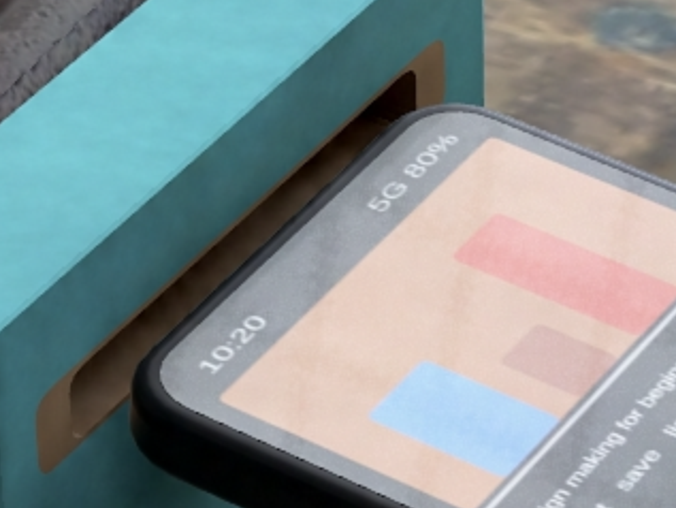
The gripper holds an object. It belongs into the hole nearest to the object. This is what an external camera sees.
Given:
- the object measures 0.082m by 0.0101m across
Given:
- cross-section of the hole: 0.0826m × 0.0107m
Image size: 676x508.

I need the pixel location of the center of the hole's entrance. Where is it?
(250, 247)

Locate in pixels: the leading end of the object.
(269, 257)

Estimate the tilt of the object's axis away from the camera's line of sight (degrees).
67

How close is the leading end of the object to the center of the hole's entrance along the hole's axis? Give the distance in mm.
3.4 mm

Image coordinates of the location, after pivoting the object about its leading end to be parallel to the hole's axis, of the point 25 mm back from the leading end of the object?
(430, 315)

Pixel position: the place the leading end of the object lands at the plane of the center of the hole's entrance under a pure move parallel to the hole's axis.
(247, 249)

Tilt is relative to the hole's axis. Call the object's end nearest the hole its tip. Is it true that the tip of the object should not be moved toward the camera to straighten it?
Yes

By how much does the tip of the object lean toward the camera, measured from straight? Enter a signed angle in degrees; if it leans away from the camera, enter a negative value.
4°

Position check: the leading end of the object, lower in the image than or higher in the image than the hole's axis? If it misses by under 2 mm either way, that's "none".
none

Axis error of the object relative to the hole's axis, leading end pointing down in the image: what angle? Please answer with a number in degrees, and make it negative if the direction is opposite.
-3
